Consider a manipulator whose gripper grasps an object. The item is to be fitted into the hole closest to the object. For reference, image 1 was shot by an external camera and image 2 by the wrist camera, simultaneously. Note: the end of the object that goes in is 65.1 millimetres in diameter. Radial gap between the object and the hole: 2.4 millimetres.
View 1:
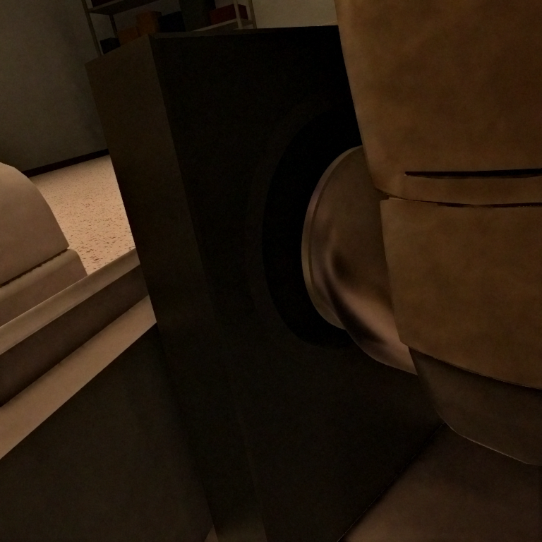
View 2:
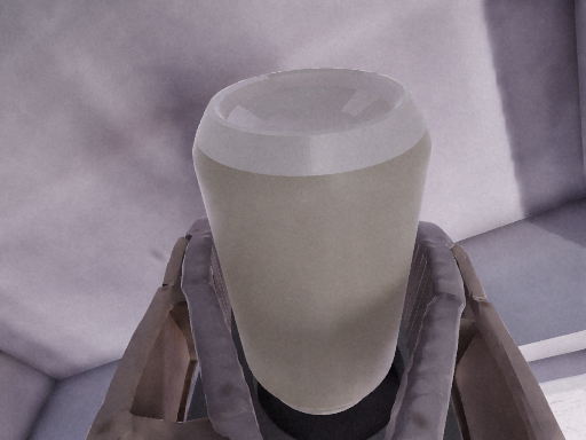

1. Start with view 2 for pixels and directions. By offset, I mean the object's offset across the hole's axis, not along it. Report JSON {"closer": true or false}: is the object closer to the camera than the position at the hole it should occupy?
{"closer": false}

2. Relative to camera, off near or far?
Far

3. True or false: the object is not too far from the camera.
False

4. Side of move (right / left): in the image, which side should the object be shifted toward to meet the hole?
Right

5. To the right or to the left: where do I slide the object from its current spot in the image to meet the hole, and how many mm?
To the right, 4 mm

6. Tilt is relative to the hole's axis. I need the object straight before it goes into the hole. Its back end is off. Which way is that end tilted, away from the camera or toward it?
Away from the camera.

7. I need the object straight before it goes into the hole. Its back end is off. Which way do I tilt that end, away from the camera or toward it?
Toward the camera.

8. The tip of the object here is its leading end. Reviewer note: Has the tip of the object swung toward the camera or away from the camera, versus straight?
The tip has swung 2° toward the camera.
